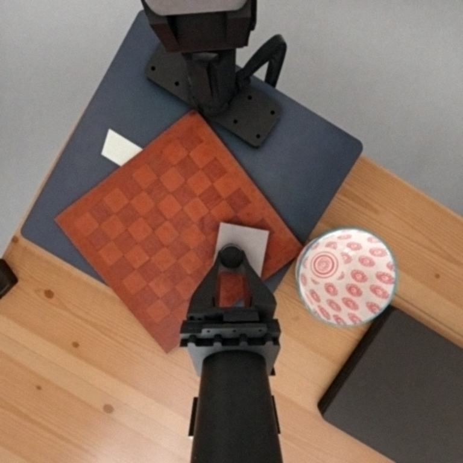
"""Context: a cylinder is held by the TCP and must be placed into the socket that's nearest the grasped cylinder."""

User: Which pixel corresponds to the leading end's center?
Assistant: (231, 254)
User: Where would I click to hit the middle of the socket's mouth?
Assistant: (231, 255)
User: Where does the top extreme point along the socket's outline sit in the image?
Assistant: (231, 243)
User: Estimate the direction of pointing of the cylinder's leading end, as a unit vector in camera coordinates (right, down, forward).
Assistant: [0.00, -0.04, 1.00]
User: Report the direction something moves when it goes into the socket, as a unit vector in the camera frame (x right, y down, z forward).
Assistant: [0.00, -0.04, 1.00]
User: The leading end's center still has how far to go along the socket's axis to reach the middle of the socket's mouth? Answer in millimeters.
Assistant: Unclear when looking along the axis: roughly 0 to 6 mm. A look from the side would settle it.
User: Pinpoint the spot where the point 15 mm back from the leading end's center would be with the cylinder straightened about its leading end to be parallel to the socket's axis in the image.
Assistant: (231, 256)
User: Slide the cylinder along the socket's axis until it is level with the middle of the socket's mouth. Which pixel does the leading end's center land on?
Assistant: (231, 253)
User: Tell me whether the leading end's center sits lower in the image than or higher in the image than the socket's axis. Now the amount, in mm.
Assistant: 2 mm higher
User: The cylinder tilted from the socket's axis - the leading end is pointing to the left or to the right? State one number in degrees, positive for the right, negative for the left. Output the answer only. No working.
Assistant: 0
